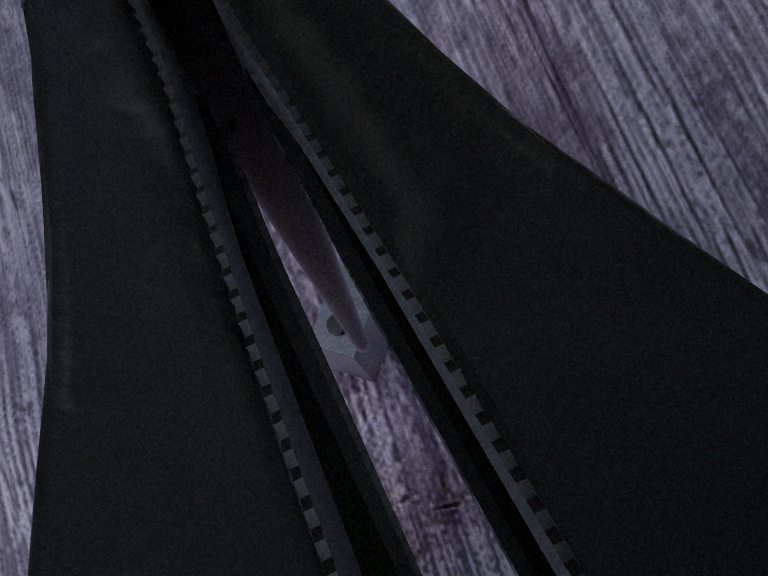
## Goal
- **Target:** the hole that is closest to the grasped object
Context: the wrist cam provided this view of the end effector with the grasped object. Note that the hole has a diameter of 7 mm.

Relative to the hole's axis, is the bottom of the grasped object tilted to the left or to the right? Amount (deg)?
7 deg left
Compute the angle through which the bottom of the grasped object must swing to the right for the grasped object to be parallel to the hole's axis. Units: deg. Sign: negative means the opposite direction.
7
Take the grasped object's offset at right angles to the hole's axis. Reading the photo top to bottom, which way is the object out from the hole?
Toward the bottom
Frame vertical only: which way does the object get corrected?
Toward the top
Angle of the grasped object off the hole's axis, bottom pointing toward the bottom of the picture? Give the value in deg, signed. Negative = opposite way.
-6
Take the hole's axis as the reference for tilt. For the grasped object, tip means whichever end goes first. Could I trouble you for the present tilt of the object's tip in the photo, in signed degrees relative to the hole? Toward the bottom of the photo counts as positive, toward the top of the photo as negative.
-6°
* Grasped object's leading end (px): (363, 347)
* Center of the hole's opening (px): (338, 324)
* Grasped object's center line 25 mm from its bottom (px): (356, 333)
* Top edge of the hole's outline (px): (338, 312)
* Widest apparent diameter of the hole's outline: 24 px
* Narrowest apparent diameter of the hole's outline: 22 px
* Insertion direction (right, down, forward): [0.17, 0.31, 0.94]
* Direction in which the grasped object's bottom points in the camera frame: [0.05, 0.21, 0.98]
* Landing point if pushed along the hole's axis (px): (363, 347)
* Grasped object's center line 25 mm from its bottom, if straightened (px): (344, 323)
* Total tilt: 9 deg
